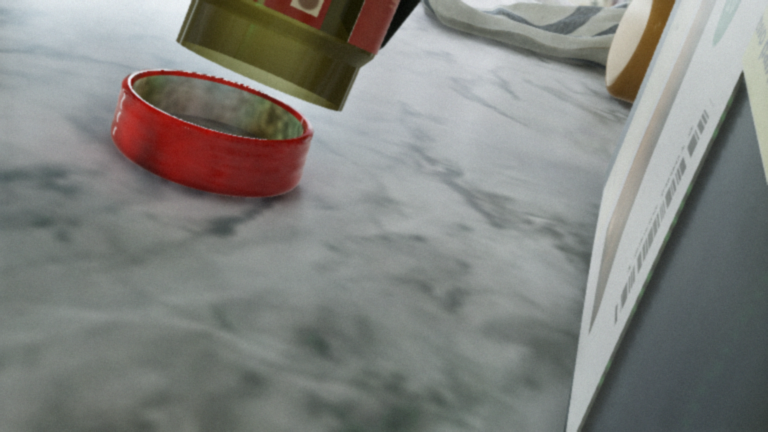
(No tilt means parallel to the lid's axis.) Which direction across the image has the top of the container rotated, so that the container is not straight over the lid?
Right
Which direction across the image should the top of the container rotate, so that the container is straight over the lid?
Left
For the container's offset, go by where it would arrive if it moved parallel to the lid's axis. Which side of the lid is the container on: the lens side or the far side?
the far side
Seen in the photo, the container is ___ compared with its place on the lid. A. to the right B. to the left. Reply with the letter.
A
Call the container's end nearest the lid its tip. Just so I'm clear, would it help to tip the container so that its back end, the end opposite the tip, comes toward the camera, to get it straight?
Yes
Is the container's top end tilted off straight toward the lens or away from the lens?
Away from the lens, 10 degrees.
